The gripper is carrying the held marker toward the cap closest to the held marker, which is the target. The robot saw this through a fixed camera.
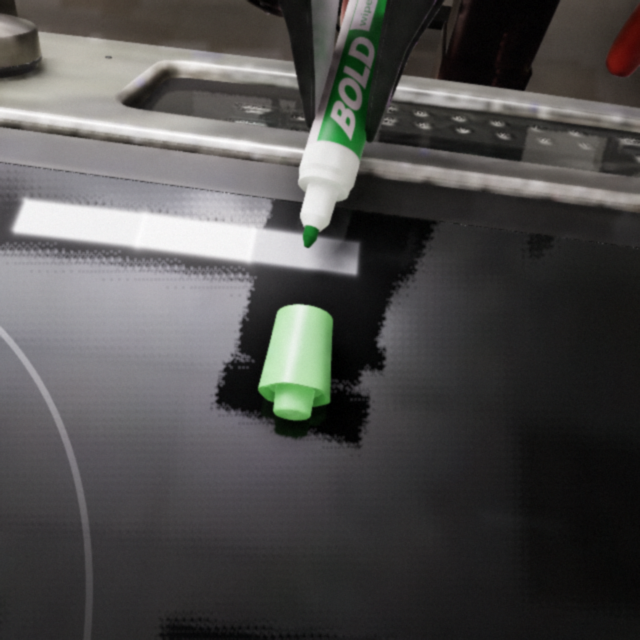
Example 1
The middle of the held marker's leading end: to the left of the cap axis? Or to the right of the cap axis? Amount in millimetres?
Left, 2 mm
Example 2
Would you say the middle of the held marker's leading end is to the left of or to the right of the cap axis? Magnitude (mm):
Left, 2 mm
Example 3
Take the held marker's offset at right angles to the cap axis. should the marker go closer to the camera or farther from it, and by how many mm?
closer to the camera, 1 mm
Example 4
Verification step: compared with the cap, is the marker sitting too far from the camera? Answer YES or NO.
YES
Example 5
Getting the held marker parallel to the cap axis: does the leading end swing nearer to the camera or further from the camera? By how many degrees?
Nearer, 15 degrees
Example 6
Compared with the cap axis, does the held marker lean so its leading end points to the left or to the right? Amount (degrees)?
Left, 8 degrees
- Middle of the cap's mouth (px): (304, 317)
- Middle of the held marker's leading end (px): (306, 247)
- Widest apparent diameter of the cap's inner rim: 51 px
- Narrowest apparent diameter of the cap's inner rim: 22 px
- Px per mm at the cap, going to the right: 3.6
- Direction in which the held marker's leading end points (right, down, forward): [-0.25, 0.95, -0.20]
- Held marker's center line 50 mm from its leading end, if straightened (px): (324, 122)
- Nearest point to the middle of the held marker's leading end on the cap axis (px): (314, 246)
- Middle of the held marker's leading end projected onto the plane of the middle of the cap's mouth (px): (296, 318)
